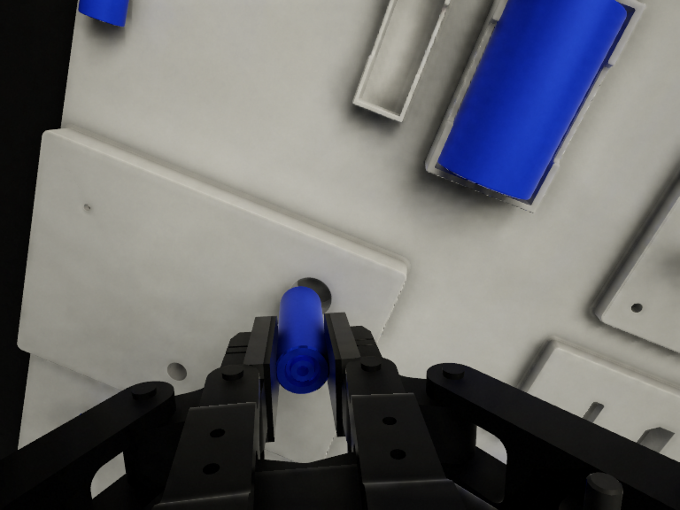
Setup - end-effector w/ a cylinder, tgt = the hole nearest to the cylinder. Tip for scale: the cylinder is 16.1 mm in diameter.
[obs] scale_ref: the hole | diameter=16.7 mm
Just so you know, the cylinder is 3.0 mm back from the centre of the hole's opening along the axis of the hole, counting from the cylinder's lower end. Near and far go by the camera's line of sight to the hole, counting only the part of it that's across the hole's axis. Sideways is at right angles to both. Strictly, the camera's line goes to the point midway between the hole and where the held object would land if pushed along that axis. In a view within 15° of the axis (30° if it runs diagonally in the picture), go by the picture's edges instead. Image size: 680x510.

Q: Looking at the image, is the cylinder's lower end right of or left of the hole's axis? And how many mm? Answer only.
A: Left, 2 mm

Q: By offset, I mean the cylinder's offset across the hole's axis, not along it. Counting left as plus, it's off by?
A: 2 mm

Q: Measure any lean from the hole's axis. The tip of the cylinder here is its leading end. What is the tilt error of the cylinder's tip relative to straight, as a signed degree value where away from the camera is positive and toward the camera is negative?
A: +8°

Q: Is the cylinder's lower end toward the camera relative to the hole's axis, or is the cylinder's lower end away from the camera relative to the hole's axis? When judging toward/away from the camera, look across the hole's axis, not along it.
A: Away

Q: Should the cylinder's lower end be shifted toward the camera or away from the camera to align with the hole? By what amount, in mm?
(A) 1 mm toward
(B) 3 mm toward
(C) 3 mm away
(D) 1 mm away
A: B

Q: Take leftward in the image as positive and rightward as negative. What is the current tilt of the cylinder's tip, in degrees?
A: 11°
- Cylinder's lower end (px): x=300, y=305
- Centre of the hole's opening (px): x=310, y=297
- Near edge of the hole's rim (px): x=319, y=280
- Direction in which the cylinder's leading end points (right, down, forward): [-0.09, -0.29, 0.95]
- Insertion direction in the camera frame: [0.15, -0.33, 0.93]
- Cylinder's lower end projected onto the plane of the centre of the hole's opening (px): x=302, y=301
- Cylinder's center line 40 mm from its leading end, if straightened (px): x=271, y=359
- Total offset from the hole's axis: 4 mm
